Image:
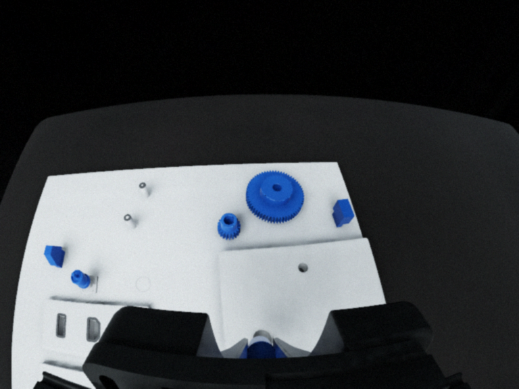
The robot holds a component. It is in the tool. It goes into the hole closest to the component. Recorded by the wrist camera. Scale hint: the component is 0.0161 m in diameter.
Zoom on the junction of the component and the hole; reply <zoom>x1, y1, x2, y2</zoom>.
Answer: <zoom>200, 289, 300, 389</zoom>
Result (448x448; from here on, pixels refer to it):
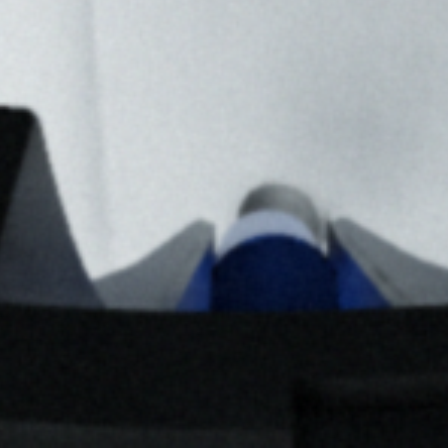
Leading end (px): (268, 258)
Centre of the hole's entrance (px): (284, 221)
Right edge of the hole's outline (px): (330, 221)
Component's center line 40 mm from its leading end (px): (272, 288)
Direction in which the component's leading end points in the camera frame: [-0.01, 0.46, 0.89]
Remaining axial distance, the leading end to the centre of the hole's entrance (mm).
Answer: Can't tell exactly when looking along the axis: about 6 to 29 mm. A side view would help.
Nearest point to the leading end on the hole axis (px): (300, 214)
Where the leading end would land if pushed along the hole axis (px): (254, 260)
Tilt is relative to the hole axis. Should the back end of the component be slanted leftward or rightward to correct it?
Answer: It should be slanted rightward.
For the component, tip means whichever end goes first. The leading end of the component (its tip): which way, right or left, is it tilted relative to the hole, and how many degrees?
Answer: Right, 4.6°
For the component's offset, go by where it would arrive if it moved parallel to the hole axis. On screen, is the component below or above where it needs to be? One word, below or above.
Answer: below
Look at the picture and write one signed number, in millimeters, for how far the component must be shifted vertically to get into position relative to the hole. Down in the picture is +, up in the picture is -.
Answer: -7.3 mm
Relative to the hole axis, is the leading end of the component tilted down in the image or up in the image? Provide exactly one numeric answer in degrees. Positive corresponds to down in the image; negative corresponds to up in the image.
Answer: -6.8
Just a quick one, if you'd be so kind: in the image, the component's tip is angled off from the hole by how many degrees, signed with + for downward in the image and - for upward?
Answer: -6.8°
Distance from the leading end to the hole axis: 9.0 mm
